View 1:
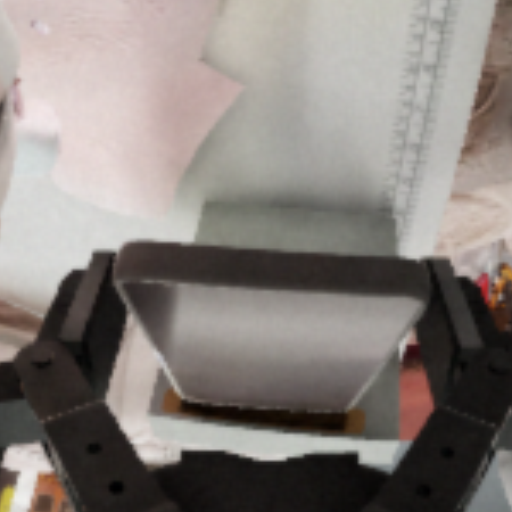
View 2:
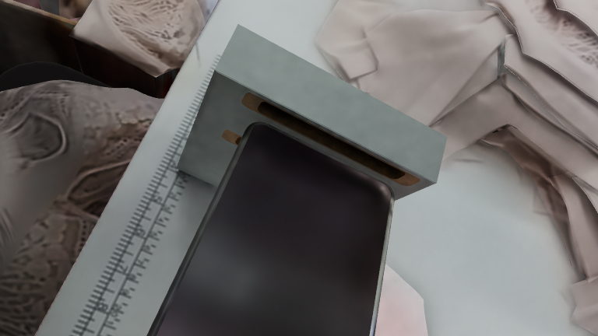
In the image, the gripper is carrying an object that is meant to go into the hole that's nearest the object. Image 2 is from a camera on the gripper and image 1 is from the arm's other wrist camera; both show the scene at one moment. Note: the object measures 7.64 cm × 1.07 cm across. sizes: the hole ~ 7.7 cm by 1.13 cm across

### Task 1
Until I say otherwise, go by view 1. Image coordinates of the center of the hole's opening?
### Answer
(263, 412)

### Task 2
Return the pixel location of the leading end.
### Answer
(266, 398)

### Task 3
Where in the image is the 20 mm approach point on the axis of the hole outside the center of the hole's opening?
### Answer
(262, 392)

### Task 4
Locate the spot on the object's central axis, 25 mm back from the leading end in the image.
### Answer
(266, 387)

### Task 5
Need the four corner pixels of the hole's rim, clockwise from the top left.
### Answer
(182, 391), (348, 409), (346, 431), (177, 411)

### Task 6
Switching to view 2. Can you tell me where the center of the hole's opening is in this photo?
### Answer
(332, 142)

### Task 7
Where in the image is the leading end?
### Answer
(322, 156)

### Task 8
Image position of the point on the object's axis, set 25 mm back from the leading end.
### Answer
(310, 197)

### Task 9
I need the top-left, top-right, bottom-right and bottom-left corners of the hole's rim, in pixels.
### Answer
(262, 100), (407, 174), (394, 180), (255, 110)

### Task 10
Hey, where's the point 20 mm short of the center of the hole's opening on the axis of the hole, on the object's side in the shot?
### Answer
(319, 179)

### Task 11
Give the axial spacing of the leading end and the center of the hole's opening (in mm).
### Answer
6.9 mm

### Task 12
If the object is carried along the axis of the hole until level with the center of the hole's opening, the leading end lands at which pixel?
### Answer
(327, 144)

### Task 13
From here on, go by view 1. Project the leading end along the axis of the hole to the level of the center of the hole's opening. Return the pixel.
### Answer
(266, 405)

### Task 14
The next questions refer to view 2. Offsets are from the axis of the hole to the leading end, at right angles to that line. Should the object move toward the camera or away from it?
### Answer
toward

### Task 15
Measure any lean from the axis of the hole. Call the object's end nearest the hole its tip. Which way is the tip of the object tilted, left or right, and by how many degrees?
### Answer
Left, 2 degrees

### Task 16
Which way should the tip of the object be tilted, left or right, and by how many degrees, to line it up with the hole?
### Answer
Right, 2 degrees

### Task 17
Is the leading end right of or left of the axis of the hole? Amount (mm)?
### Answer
Left, 2.0 mm

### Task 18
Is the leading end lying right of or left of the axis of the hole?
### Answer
Left

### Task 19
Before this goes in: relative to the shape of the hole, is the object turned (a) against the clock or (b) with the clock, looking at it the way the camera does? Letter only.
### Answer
a

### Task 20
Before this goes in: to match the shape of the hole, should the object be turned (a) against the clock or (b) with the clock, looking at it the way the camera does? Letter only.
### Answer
b

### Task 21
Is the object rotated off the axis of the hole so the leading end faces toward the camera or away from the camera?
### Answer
Away

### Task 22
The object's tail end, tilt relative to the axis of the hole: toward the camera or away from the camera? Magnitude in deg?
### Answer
Toward, 16 deg
